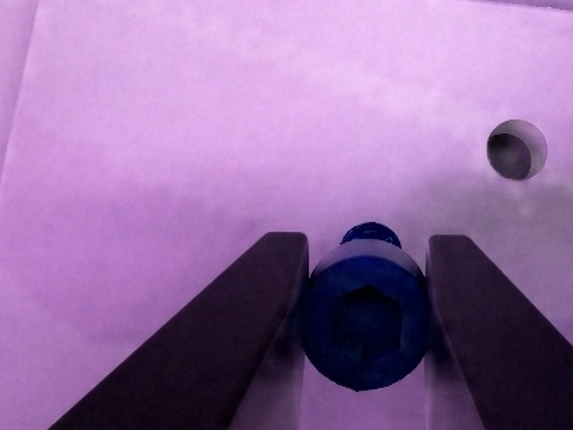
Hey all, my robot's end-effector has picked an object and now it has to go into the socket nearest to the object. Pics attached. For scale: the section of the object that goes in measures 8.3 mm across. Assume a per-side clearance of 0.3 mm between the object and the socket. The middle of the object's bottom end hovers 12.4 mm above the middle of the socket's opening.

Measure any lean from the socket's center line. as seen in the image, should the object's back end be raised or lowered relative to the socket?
it should be raised.
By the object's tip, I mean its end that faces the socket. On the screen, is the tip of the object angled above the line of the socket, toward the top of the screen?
Yes
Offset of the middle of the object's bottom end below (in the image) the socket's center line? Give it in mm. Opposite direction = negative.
15
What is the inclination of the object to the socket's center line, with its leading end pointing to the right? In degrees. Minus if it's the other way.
0
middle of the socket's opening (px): [517, 149]
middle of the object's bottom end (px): [370, 253]
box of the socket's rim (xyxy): [487, 119, 547, 179]
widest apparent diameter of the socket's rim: 61 px
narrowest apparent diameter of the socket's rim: 58 px
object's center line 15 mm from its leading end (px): [367, 284]
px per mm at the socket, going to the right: 6.7
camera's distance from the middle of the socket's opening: 11.9 cm
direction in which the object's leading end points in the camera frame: [-0.04, -0.03, 1.00]
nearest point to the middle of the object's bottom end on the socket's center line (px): [531, 137]
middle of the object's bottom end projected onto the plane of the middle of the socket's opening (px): [372, 253]
